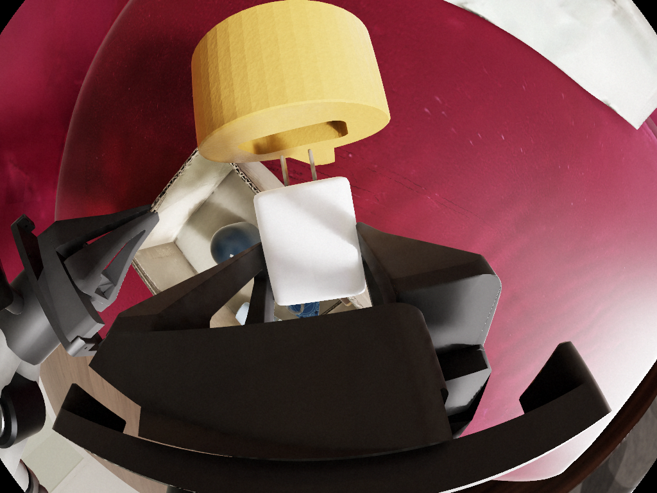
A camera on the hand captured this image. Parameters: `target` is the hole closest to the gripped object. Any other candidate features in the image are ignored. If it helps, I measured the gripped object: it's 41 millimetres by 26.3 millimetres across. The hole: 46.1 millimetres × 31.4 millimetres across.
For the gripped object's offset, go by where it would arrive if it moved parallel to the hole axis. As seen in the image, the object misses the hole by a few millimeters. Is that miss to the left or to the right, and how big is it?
To the left, 1 mm
